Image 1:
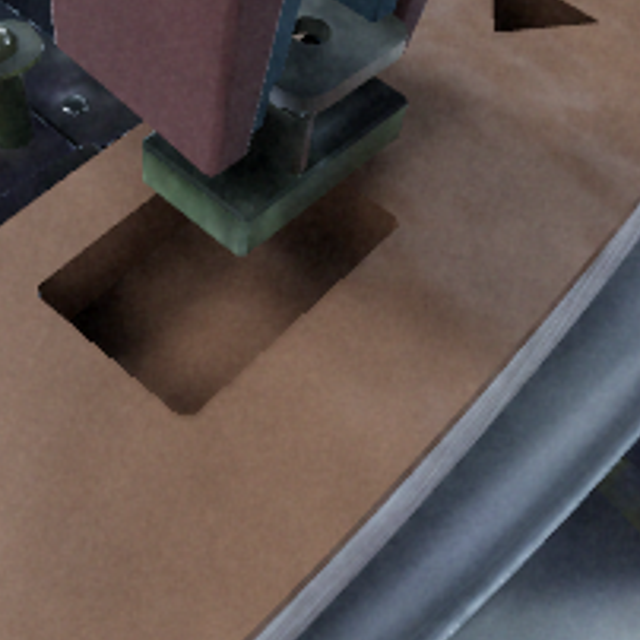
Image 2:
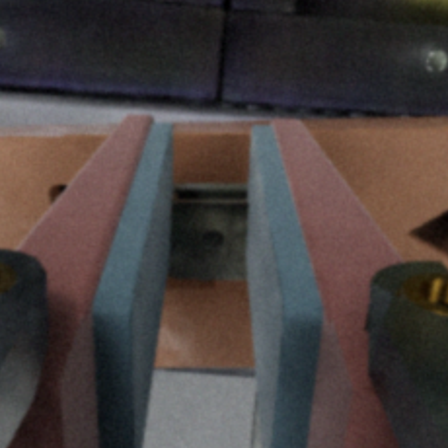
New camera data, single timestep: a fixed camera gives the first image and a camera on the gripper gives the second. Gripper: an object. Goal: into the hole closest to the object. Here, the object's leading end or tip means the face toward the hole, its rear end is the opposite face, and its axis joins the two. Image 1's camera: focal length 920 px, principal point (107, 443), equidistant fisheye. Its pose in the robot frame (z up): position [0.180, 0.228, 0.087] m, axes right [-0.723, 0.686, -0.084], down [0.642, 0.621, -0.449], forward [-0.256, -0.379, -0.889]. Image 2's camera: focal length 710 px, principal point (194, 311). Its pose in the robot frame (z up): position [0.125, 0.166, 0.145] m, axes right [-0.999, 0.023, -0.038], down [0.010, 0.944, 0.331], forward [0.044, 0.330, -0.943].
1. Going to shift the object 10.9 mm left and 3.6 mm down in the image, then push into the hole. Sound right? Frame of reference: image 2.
No. Swing the object's rear end 3° up in the image, pivoting on its leading end. Then make that move, and slide it straight in.
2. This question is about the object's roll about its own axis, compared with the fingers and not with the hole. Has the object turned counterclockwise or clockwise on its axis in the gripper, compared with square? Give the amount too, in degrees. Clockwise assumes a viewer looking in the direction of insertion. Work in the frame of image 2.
Counterclockwise, 1°
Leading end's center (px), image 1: (275, 153)
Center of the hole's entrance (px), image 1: (223, 253)
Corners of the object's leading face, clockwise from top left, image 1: (138, 177), (303, 67), (401, 134), (241, 259)
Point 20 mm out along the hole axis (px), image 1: (227, 83)
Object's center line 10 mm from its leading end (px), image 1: (286, 74)
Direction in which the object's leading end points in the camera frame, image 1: [0.04, 0.43, 0.90]
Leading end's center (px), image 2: (196, 220)
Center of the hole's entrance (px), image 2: (135, 237)
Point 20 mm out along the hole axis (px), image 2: (119, 268)
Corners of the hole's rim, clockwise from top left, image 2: (48, 185), (217, 182), (218, 287), (57, 289)
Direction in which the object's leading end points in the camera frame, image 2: [0.02, -0.37, 0.93]
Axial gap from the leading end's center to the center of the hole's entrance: 2.4 mm
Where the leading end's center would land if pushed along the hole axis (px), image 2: (196, 217)
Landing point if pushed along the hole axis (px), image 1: (274, 170)
